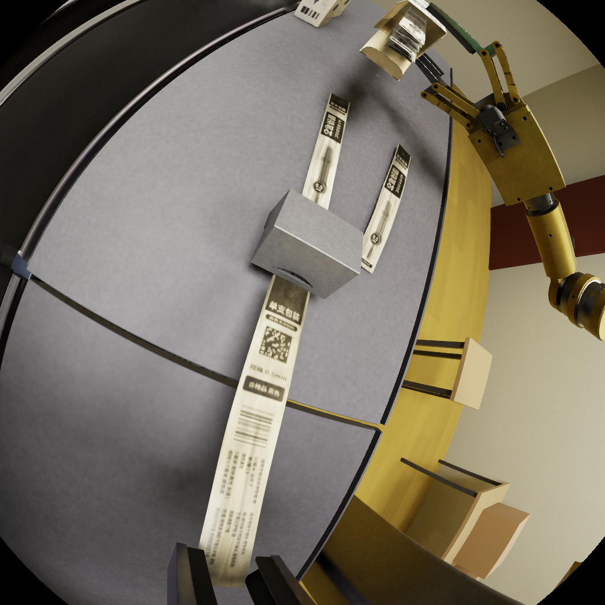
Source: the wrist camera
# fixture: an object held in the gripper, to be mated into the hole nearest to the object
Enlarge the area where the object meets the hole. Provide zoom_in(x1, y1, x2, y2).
zoom_in(180, 180, 420, 420)
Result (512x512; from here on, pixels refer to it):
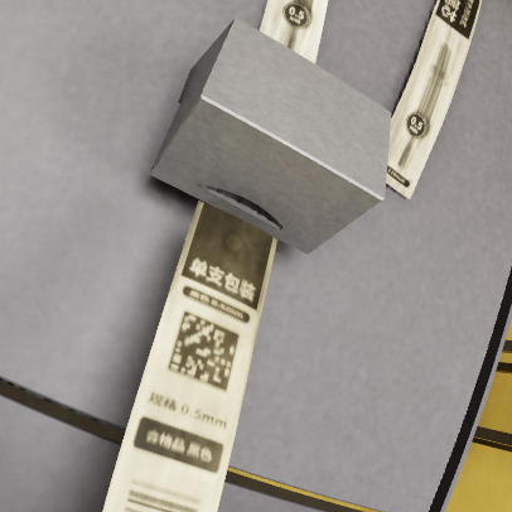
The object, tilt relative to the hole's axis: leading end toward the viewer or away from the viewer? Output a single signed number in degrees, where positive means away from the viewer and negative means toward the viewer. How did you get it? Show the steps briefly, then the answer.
Leading end at (239, 219)
50 mm back along its center line: (197, 379)
If it were straight, that would be at (194, 380)
The difference has a component of 1.5 px toward the viewer
At about 1.3 px/mm, that's 1.5 / 1.3 = 1.2 mm
Its rear end leans asin(1.2 / 50) = 1° that way, so its leading end points away from the viewer
Answer: 1
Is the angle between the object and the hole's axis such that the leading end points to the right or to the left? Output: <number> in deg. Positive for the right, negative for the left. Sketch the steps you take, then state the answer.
Leading end at (239, 219)
50 mm back along its center line: (197, 379)
If it were straight, that would be at (194, 380)
The difference has a component of 2.6 px to the right
At about 4.09 px/mm, that's 2.6 / 4.09 = 0.6 mm
Its rear end leans asin(0.6 / 50) = 1° that way, so its leading end points to the left
Answer: -1
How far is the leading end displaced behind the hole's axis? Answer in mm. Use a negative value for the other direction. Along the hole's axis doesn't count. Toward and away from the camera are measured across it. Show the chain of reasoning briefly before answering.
Leading end at (239, 219), hole at (243, 203)
Gap along the axis ≈ 10.7 mm
Pushed straight in, it lands at (247, 191)
Its miss has a component of 12.8 px toward the viewer
Scale that way ≈ 2.02 px/mm
Offset = 12.8 / 2.02 = 6.3 mm
Answer: -6.3
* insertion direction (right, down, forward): [0.20, -0.82, 0.53]
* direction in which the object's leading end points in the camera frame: [0.19, -0.81, 0.55]
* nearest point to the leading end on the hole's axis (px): (235, 231)
